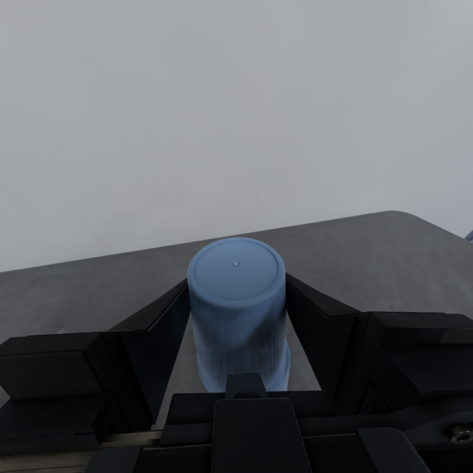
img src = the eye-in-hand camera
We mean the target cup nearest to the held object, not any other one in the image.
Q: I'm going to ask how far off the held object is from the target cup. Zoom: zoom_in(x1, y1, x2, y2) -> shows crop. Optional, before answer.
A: zoom_in(100, 223, 350, 473)
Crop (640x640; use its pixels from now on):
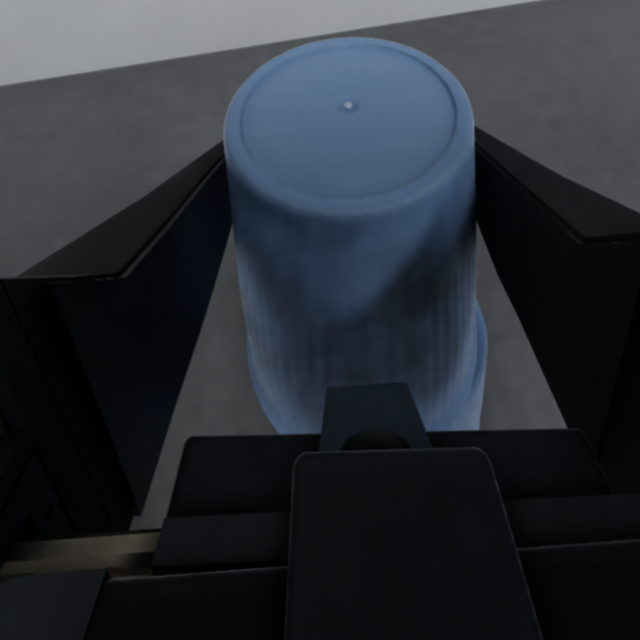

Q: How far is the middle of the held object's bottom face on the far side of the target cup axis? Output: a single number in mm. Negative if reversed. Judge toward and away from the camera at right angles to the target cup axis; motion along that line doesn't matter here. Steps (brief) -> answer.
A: Bottom at (360, 314), target cup at (412, 323)
Gap along the axis ≈ 12.0 mm
Pushed straight on, it lands at (361, 325)
Its miss has a component of 10.5 px nearer to the camera
Scale that way ≈ 2.93 px/mm
Offset = 10.5 / 2.93 = 3.6 mm
Answer: -3.6

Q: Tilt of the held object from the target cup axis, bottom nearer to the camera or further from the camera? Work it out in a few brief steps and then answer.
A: If it were straight, the held object would be seen about 18° from end-on
It's seen about 22° from end-on
Its upper end leans 22 - 18 = 4° further from the camera, so its bottom points nearer to the camera
Answer: nearer

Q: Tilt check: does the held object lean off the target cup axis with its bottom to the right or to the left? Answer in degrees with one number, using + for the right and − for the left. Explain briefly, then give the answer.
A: Bottom at (360, 314)
50 mm back along its center line: (356, 241)
If it were straight, that would be at (358, 252)
The difference has a component of 3.2 px to the left
At about 3.26 px/mm, that's 3.2 / 3.26 = 1.0 mm
Its upper end leans asin(1.0 / 50) = 1° that way, so its bottom points to the right
Answer: 1
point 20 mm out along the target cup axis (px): (416, 303)
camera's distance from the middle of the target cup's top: 20.1 cm
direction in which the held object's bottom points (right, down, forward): [0.04, 0.83, 0.56]
